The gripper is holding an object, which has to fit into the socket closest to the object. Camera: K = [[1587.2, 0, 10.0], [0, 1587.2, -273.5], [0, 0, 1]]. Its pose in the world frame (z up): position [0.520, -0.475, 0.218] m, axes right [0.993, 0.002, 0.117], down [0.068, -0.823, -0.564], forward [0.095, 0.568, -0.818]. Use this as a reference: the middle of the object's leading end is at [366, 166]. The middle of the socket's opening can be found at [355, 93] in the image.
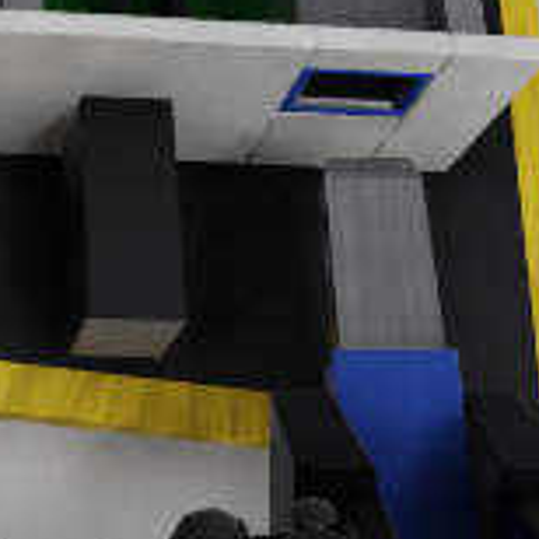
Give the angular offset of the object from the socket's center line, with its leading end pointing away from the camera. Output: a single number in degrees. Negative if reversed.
-2.9
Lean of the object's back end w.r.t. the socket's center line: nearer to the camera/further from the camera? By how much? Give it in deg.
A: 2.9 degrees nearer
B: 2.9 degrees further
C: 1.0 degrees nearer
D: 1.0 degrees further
B
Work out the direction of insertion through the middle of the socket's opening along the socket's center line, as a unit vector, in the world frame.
[0.00, 1.00, -0.04]
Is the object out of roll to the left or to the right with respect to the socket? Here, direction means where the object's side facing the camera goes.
Left
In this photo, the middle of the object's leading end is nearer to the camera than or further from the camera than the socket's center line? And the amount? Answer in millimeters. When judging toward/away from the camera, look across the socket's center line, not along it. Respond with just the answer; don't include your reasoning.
0 mm
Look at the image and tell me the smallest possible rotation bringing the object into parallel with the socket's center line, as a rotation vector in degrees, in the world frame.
[-3, 0, 0]
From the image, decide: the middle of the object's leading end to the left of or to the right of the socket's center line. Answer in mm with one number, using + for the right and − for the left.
0
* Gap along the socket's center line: 9 mm
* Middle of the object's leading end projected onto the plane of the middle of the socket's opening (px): [356, 95]
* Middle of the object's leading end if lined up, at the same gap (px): [365, 164]
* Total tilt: 3.2 degrees
